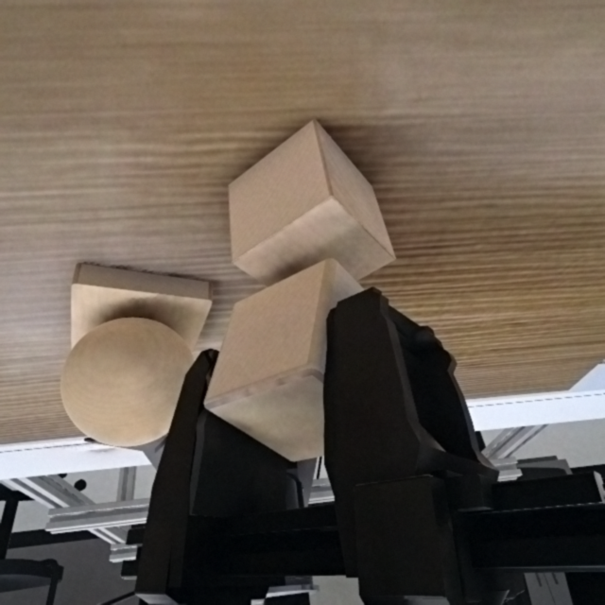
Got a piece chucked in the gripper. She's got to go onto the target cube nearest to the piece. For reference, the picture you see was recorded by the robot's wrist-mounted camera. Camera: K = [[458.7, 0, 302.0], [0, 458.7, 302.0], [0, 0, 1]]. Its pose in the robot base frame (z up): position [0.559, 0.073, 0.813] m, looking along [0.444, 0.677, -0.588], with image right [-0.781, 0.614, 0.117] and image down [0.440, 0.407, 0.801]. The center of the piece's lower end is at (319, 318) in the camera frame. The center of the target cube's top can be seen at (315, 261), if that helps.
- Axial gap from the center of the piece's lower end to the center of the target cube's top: 11.5 mm

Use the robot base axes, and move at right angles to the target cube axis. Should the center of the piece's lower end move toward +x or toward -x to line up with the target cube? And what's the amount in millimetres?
5.3 mm -x
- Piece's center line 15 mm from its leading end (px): (311, 369)

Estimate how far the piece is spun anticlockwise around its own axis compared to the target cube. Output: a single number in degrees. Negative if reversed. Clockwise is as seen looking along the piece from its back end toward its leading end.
1
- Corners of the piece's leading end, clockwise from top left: (232, 303), (334, 253), (408, 334), (308, 367)
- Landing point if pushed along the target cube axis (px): (313, 282)

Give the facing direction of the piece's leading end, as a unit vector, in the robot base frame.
[-0.15, 0.24, -0.96]

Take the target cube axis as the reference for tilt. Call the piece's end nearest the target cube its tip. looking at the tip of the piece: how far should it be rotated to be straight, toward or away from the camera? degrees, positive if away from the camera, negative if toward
-8°

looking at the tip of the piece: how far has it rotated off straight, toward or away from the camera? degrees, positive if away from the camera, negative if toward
+8°

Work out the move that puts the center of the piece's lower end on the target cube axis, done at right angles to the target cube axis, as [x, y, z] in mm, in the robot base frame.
[-5.3, -6.2, 0.0]
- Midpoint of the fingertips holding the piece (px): (304, 336)

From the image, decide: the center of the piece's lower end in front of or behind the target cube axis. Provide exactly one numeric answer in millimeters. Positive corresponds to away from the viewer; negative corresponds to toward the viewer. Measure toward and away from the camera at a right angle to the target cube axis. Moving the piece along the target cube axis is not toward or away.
8.0

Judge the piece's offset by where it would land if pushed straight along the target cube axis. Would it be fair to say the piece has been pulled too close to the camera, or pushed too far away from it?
pushed
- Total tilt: 17°
